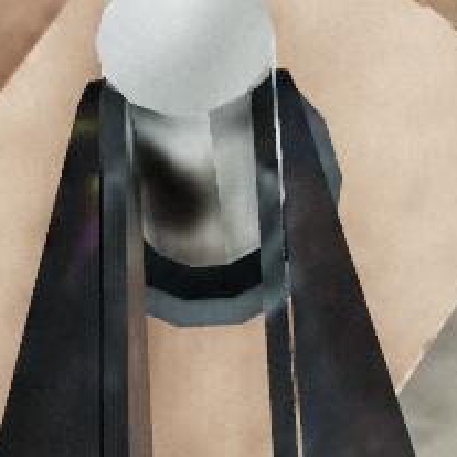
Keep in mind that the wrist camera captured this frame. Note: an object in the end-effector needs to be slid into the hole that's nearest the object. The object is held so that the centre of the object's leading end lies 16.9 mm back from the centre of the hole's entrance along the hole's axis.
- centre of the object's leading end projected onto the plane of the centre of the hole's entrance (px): x=207, y=219

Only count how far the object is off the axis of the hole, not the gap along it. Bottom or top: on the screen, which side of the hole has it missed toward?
bottom
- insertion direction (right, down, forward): [-0.06, 0.29, 0.96]
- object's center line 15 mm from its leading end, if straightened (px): x=207, y=166

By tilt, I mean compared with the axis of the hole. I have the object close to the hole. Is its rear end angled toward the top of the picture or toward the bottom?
Top

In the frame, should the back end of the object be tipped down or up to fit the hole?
down
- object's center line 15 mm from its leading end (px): x=188, y=63
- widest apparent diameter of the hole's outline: 229 px
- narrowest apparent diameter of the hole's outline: 221 px

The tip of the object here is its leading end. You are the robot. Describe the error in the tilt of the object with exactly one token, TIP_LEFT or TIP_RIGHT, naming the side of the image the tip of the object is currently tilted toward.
TIP_RIGHT

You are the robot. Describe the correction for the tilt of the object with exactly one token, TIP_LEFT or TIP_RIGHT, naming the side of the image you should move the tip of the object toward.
TIP_LEFT
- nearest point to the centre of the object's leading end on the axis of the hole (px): x=203, y=156
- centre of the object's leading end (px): x=207, y=195
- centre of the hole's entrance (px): x=203, y=186
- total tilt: 21.7°
